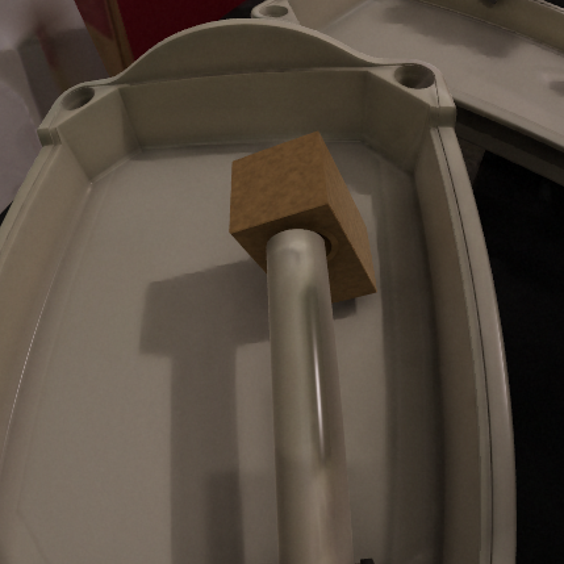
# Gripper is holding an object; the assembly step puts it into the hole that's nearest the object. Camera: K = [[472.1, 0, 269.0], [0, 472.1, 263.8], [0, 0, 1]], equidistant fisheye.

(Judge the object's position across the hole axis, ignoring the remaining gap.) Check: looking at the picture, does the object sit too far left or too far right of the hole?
Too far left

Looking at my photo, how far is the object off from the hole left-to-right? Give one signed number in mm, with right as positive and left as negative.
-3 mm

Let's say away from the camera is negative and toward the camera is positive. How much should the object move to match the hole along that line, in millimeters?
-6 mm

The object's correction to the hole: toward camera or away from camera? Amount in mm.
Away from camera, 6 mm.

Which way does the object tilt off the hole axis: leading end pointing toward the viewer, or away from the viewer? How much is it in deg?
2° toward

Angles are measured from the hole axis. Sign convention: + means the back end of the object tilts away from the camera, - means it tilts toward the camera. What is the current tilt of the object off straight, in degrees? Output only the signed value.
+2

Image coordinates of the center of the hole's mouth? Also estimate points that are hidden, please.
[302, 248]

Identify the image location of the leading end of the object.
[295, 245]

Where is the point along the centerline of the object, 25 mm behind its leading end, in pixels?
[299, 294]

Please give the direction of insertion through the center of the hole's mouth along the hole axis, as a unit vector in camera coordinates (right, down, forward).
[-0.02, -0.83, 0.55]

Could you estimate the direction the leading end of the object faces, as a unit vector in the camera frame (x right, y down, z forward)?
[-0.04, -0.85, 0.53]

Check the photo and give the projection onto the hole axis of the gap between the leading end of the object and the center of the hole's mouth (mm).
2

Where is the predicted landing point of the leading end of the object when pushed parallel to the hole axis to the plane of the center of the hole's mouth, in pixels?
[295, 241]

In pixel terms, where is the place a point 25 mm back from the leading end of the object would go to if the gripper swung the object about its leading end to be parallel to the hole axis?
[298, 293]
